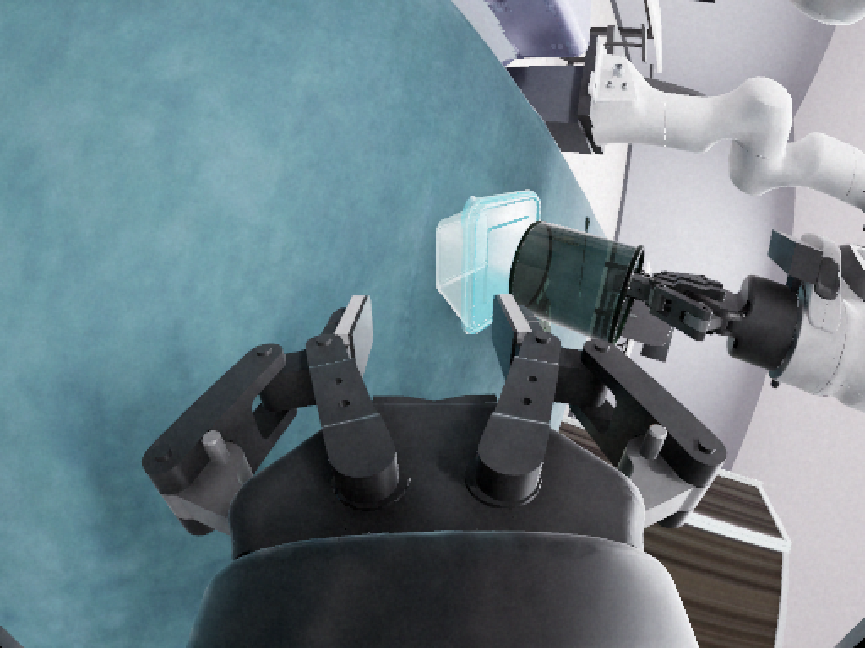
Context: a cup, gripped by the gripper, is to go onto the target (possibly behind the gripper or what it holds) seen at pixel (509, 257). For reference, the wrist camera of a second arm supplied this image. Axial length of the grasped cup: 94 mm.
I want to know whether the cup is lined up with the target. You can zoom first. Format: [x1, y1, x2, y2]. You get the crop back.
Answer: [430, 190, 650, 410]
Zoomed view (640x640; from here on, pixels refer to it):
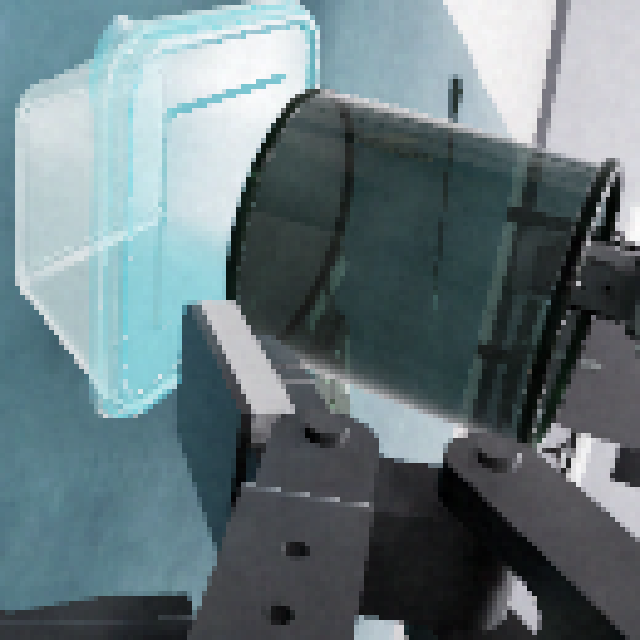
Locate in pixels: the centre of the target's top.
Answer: (230, 193)
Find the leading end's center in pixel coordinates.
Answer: (289, 220)
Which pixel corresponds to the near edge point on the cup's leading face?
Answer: (234, 209)
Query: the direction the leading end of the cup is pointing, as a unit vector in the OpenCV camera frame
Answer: [-0.78, -0.33, 0.53]
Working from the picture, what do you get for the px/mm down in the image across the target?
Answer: 3.1
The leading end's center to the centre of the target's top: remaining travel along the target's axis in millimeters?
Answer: 22 mm
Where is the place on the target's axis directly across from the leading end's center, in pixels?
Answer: (293, 206)
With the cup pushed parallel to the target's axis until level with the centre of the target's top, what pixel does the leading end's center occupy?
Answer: (226, 206)
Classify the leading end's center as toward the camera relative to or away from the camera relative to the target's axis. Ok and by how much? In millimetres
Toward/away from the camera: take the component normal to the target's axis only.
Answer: Hard to tell from this view: probably between 5 mm toward and 12 mm away. A closer look or another angle would help.
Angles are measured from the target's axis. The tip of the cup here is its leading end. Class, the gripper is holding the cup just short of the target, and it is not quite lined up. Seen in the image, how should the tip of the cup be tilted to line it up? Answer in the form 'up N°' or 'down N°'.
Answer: down 4.3°
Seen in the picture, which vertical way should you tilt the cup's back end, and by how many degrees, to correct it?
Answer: Up, 4.3°
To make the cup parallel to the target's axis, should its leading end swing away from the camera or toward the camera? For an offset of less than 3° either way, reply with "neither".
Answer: neither
